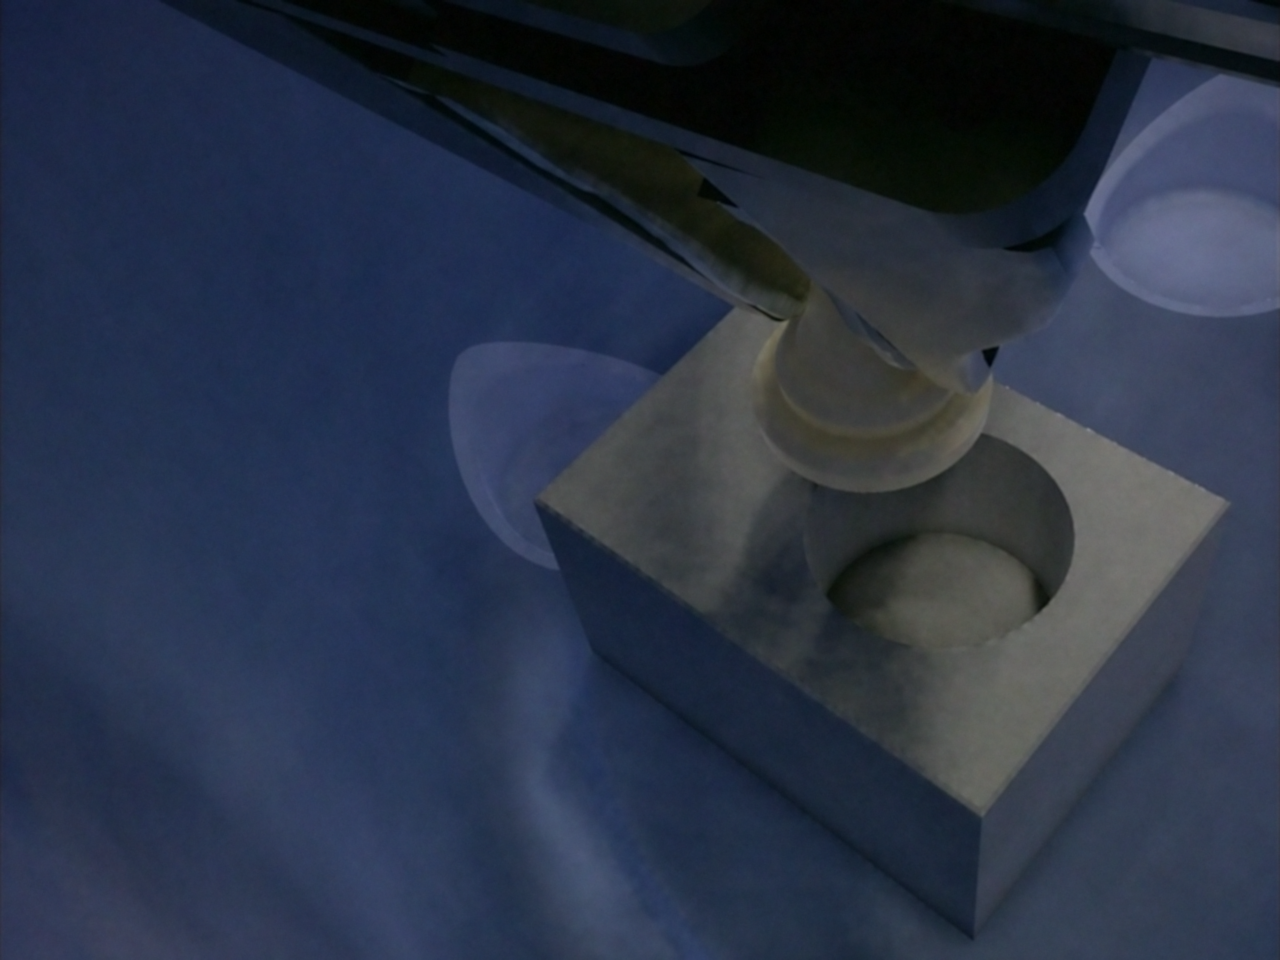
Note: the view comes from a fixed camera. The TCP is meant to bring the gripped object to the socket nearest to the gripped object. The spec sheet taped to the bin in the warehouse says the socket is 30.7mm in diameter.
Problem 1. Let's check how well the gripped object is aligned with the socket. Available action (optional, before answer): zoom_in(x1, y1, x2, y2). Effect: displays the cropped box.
zoom_in(630, 80, 1270, 720)
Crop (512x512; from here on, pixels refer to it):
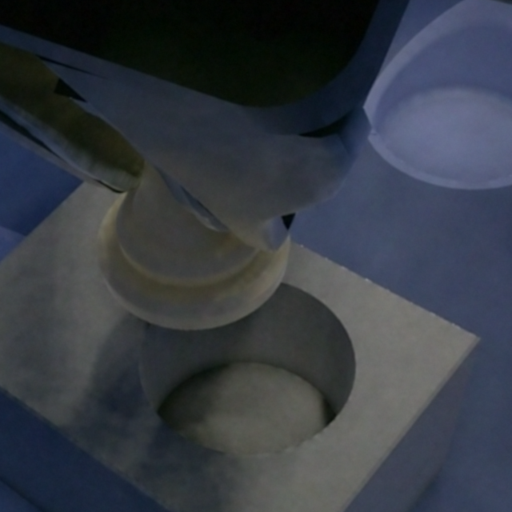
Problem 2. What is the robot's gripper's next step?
Shift the gripped object 7 mm to the right and 7 mm toward the viewer. Then push it straight in.
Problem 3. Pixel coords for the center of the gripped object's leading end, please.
(192, 254)
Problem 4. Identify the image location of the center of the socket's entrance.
(245, 360)
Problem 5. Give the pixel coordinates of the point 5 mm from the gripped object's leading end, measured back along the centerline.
(191, 231)
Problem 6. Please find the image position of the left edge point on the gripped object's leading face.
(99, 258)
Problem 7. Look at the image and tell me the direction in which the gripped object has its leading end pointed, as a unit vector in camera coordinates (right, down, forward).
[0.17, 0.57, 0.80]
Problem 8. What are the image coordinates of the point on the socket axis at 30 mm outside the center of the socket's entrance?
(245, 226)
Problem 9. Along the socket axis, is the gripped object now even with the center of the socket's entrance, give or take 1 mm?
no
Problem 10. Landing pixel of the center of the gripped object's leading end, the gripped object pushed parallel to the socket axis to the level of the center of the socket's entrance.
(196, 321)
